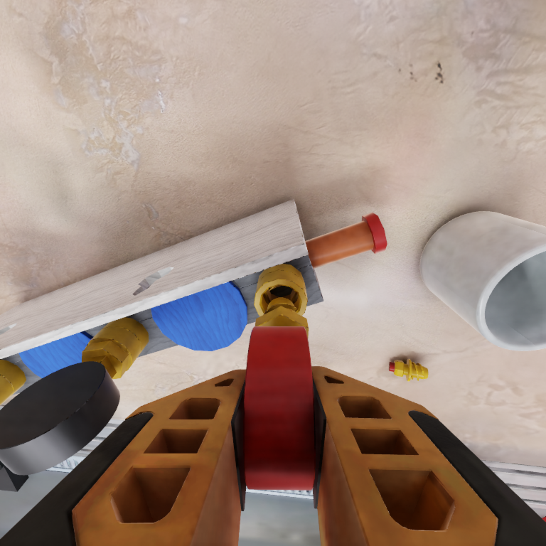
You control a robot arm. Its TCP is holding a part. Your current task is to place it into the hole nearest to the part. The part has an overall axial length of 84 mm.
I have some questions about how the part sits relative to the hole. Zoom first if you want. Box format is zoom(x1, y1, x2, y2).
zoom(220, 230, 340, 350)
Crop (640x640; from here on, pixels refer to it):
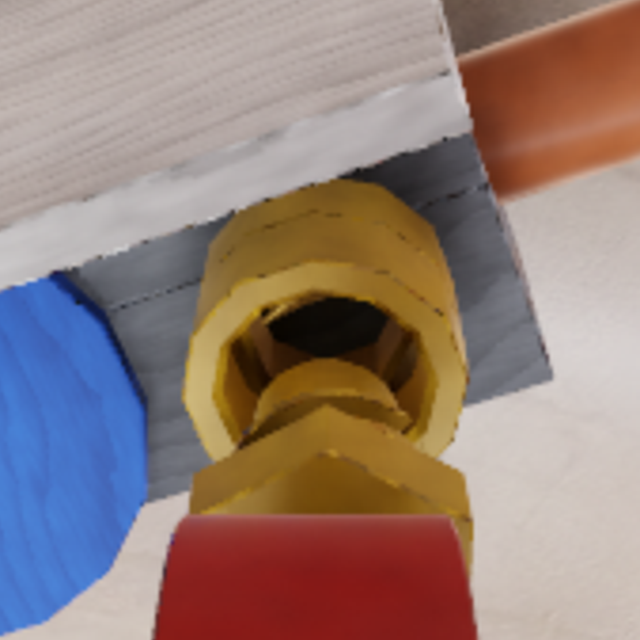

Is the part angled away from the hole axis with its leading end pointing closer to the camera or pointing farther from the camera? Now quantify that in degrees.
1° farther

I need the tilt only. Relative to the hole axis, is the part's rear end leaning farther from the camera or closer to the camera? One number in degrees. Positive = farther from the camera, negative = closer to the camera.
-1

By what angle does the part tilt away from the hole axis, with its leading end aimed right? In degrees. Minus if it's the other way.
-1

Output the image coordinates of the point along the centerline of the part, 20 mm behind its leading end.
(328, 527)

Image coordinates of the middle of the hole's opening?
(324, 389)

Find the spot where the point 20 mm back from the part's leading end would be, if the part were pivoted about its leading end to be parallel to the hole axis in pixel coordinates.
(325, 532)

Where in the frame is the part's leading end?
(327, 414)

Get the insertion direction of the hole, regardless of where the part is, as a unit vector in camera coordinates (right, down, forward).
[0.04, -0.41, 0.91]

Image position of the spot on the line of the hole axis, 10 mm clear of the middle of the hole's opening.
(323, 443)

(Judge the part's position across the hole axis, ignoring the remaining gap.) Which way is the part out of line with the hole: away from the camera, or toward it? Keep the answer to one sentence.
It is out of line away from the camera.

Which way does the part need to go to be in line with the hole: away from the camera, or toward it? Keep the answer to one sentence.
It needs to go toward the camera.

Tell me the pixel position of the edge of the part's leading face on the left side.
(257, 413)

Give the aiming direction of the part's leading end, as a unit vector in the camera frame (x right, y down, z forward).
[0.02, -0.39, 0.92]
